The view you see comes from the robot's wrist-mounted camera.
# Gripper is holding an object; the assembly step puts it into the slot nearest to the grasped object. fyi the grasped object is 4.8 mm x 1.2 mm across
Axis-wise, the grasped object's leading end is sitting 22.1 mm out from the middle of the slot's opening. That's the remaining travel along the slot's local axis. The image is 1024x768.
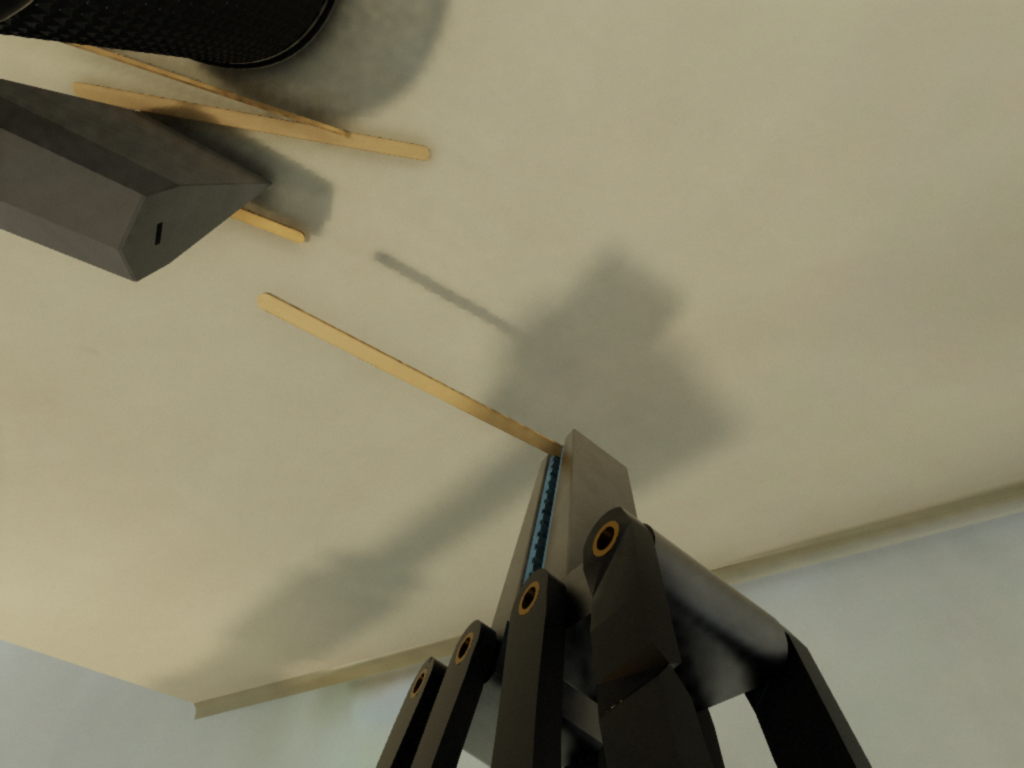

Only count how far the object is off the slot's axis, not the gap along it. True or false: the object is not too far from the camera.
False
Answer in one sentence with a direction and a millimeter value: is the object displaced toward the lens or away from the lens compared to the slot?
It is displaced 3.5 mm away from the lens.
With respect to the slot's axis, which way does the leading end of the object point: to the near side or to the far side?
Far side
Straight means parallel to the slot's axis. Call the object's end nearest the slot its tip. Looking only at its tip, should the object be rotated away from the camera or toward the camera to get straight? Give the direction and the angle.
Toward the camera, 4°
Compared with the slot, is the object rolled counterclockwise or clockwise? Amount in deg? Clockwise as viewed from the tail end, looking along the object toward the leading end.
Clockwise, 9°
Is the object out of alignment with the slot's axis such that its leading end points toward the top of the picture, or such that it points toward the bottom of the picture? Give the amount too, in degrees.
Up, 5°
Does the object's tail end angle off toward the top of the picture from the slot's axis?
No
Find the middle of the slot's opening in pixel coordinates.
[158, 233]
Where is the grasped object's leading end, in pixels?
[258, 297]
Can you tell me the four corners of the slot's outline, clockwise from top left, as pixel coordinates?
[157, 224], [162, 221], [160, 243], [154, 245]
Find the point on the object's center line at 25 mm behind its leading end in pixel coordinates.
[350, 344]
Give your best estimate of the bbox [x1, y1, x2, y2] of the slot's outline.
[154, 221, 162, 245]
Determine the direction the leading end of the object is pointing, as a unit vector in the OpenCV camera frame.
[-0.83, -0.46, -0.32]
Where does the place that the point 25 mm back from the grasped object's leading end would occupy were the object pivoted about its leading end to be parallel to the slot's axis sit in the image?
[353, 337]
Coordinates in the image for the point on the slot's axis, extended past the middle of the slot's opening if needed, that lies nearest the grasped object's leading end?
[262, 279]
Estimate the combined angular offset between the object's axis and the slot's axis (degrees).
6°
